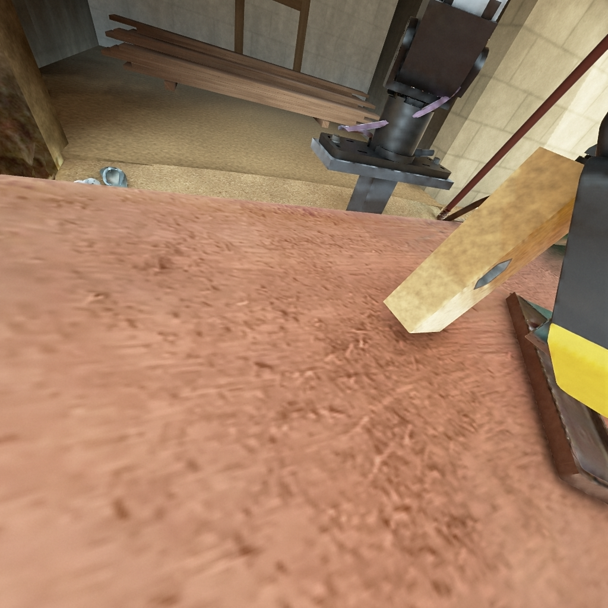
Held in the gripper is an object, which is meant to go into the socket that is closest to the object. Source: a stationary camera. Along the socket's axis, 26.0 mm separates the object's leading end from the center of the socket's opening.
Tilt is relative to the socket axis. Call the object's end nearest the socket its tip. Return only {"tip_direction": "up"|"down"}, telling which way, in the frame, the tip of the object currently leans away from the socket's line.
{"tip_direction": "down"}
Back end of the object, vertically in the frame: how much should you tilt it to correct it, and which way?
3°, down
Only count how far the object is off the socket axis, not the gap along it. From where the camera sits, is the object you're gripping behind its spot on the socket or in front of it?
In front
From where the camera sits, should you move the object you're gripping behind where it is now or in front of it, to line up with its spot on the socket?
Behind
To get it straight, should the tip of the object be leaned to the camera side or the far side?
Lean it 4° to the far side.
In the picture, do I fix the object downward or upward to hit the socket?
Fix it upward in the picture.
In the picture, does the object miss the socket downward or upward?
It misses downward in the picture.
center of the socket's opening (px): [492, 274]
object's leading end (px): [540, 325]
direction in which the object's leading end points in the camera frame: [-0.51, -0.70, 0.51]
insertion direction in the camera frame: [-0.43, -0.73, 0.53]
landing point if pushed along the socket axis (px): [480, 276]
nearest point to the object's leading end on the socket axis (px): [549, 320]
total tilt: 5 degrees
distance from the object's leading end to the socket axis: 11 mm
